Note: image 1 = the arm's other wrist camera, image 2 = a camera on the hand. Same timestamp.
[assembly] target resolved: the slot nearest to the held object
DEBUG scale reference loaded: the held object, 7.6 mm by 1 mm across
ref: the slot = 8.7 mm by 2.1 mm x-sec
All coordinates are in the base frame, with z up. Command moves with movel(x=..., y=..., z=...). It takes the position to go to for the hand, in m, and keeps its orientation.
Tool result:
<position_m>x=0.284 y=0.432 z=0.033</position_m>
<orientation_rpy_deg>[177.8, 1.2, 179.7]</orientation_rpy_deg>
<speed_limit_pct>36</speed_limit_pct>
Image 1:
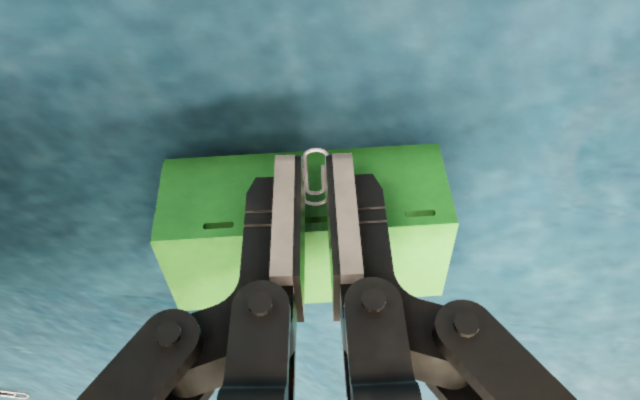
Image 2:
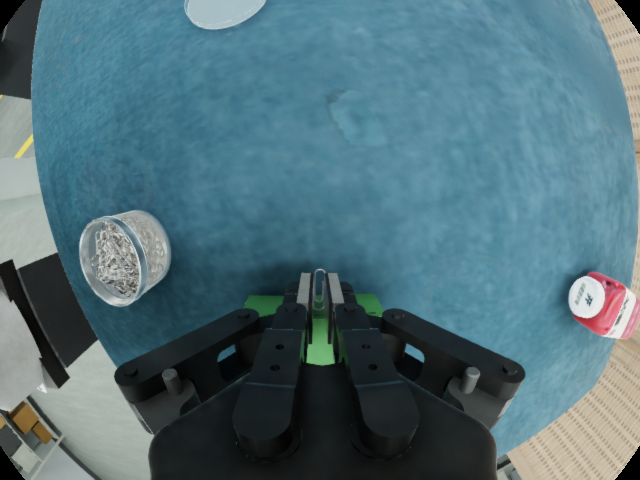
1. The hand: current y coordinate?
0.432 m
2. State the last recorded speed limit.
36%
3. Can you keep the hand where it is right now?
movel(x=0.284, y=0.432, z=0.033)
